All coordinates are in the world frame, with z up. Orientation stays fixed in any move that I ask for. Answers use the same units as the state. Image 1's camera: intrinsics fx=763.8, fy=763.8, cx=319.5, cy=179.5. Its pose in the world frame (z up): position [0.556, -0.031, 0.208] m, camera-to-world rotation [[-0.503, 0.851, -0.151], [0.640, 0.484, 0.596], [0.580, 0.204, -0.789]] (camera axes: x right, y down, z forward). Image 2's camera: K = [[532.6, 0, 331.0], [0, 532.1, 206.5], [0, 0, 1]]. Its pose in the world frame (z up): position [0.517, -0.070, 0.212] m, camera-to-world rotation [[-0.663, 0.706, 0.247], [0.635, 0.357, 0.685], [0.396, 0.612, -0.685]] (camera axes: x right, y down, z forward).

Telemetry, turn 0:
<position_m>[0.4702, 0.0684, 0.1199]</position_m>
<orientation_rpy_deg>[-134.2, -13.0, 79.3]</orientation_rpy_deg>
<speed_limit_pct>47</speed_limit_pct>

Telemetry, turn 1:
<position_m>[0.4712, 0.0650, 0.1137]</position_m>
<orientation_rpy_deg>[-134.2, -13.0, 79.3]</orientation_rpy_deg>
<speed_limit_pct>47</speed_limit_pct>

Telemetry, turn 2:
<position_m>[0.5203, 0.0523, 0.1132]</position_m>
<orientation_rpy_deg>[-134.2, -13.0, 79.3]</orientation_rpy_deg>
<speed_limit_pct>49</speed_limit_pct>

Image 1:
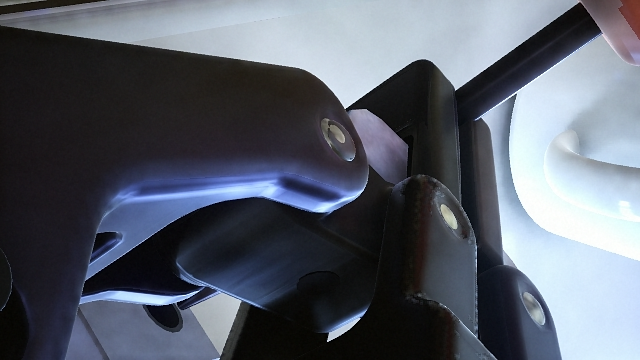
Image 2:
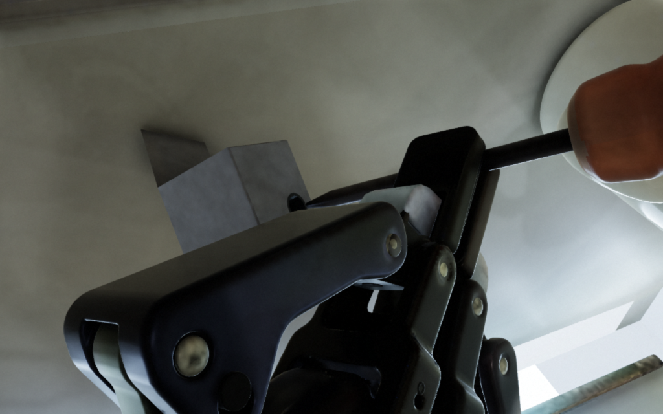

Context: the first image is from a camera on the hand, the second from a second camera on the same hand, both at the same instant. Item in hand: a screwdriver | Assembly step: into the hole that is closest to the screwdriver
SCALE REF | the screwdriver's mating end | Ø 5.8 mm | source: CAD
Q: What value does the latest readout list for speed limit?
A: 49%
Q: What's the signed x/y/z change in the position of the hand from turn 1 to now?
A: [0.0491, -0.0127, -0.0005]
